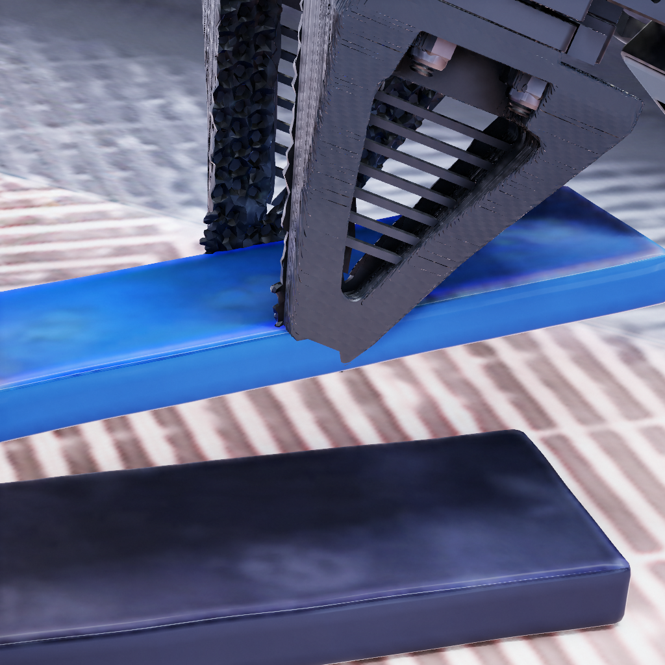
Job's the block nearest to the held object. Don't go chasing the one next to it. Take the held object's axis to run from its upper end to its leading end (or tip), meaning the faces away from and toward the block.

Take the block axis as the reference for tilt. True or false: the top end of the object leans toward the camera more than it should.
False
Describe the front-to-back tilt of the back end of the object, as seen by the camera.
Leaning away from the camera
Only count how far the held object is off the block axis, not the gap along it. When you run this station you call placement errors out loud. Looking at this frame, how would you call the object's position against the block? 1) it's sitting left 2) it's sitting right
2
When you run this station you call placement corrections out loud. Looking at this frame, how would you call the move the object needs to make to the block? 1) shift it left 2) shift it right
1
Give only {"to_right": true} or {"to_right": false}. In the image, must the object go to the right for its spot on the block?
{"to_right": false}
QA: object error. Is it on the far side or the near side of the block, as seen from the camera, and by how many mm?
Far side, 1.9 mm
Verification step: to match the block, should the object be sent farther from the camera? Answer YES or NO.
NO
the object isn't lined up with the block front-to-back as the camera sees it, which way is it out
back, away from the camera
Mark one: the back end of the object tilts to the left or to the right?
left
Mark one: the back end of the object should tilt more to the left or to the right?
right
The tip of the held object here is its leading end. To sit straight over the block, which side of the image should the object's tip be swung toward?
Left
